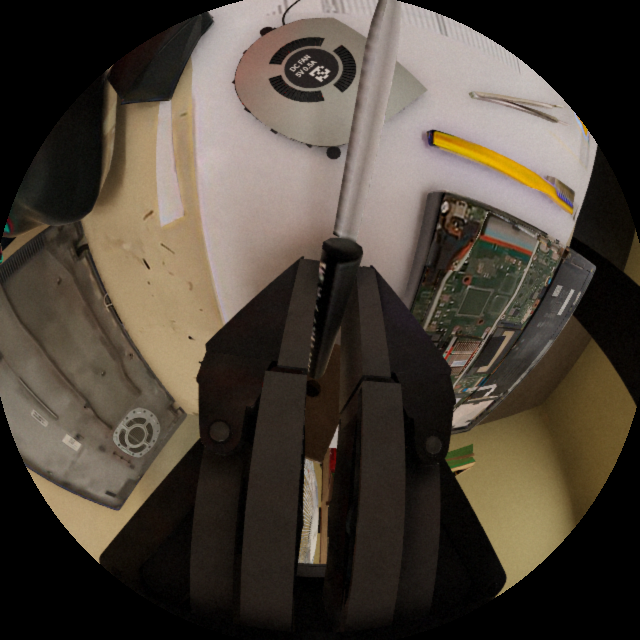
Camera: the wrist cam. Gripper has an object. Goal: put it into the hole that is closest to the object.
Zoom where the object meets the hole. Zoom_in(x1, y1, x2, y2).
zoom_in(250, 320, 350, 420)
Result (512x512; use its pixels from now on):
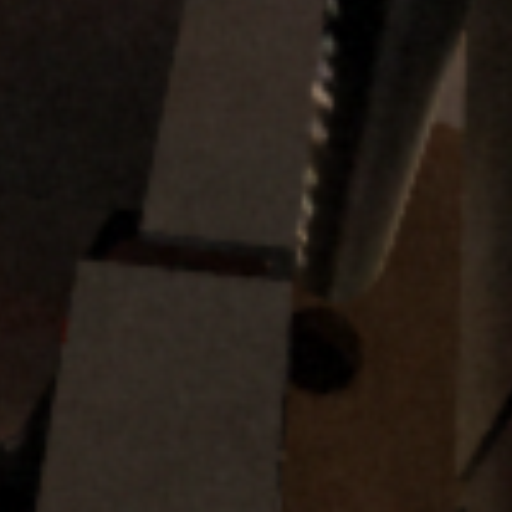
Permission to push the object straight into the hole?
Yes. It's lined up and straight, so push it straight in.
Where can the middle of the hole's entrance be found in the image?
(319, 349)
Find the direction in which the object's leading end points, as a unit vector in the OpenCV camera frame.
[-0.11, 0.62, 0.78]
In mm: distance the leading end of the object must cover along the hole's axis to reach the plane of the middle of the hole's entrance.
29 mm
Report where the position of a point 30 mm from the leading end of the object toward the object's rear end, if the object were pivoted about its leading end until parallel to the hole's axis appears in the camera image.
(363, 85)
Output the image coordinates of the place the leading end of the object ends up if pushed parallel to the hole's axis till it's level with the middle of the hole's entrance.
(316, 352)
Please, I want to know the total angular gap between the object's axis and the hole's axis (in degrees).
2°
